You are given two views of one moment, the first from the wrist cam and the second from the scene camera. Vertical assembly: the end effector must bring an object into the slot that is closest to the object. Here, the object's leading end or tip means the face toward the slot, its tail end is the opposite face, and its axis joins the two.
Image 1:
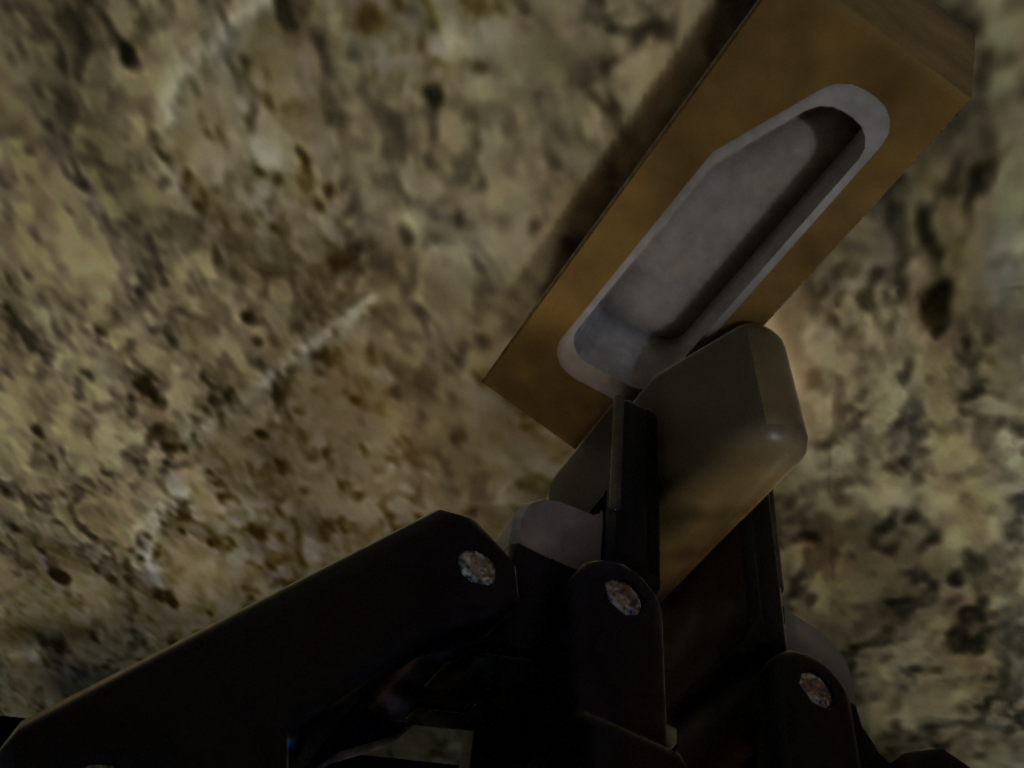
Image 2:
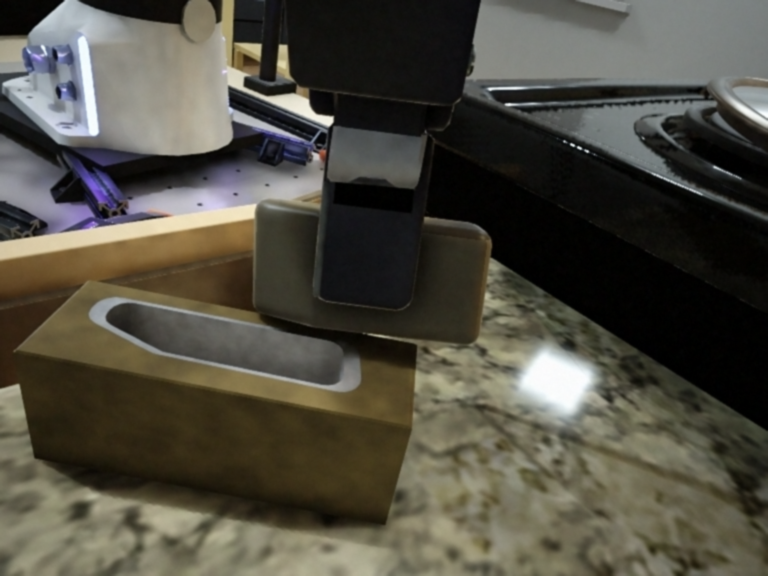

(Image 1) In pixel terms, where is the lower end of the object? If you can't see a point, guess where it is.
(648, 435)

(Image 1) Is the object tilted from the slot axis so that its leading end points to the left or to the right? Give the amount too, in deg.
15° left

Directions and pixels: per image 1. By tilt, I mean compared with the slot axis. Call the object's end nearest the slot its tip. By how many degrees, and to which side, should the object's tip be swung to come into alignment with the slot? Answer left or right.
15 degrees, right

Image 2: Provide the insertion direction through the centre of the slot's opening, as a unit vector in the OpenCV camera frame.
[-0.17, 0.84, 0.52]

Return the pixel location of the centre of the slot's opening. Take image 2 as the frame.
(224, 342)

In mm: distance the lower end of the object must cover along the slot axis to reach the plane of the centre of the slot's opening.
4 mm

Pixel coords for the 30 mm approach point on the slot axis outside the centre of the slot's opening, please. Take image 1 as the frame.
(658, 350)

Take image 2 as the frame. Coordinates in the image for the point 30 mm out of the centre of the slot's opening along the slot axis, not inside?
(228, 223)

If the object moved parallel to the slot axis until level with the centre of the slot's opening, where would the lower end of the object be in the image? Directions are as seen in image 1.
(653, 423)

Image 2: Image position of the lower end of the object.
(362, 326)

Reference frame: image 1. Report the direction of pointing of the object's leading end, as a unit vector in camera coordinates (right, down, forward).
[0.08, -0.57, 0.82]

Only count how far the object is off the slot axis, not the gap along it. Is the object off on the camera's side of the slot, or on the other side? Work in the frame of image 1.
the other side

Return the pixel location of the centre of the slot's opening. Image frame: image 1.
(705, 251)

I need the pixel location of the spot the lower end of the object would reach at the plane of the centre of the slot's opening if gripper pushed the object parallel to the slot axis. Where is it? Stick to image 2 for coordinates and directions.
(360, 338)

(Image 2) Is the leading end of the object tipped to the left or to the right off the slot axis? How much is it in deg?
3° right

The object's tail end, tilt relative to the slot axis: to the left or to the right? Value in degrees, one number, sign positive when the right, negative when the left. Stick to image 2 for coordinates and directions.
-3
